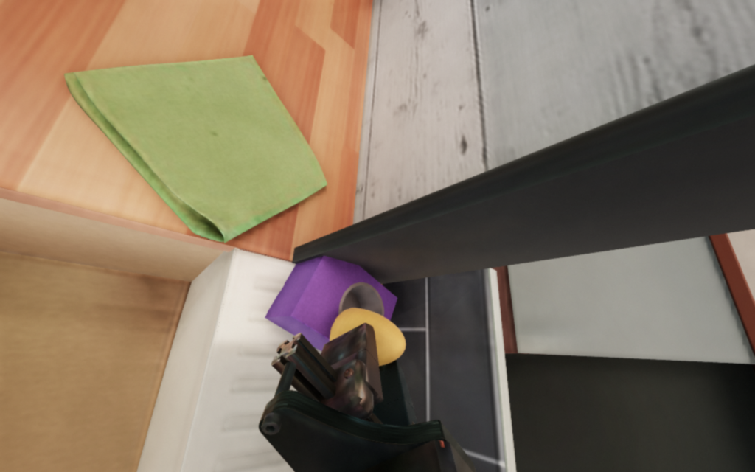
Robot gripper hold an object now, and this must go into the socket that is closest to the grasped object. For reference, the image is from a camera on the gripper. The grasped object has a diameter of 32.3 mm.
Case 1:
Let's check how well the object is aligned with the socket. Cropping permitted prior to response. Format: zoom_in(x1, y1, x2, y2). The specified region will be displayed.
zoom_in(270, 270, 460, 460)
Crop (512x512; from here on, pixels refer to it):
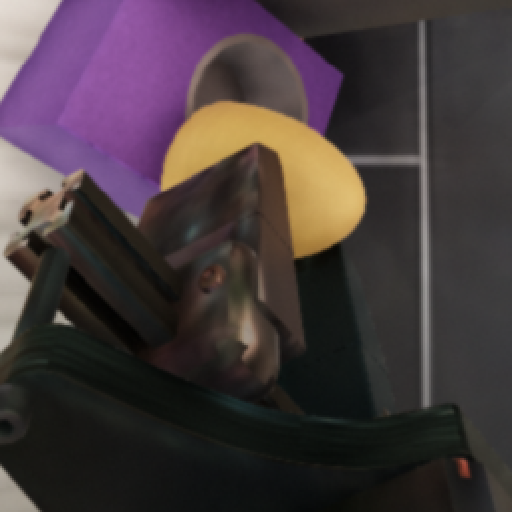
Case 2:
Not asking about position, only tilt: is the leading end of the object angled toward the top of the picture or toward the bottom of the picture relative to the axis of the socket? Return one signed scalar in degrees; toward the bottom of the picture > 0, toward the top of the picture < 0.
-6
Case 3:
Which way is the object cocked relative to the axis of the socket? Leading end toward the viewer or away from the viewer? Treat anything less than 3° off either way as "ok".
ok
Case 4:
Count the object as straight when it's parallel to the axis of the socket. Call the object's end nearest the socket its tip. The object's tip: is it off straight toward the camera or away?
Away, by 2°.
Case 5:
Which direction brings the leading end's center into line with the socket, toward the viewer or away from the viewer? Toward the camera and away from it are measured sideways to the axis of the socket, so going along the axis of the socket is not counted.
Away
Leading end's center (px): [221, 175]
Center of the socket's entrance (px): [250, 114]
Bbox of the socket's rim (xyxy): [193, 42, 302, 191]
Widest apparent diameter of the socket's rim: 149 px
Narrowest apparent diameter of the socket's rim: 109 px
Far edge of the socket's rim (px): [302, 115]
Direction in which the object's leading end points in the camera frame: [-0.66, 0.13, 0.74]
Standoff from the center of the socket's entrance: 3.4 mm
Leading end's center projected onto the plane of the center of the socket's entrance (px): [211, 175]
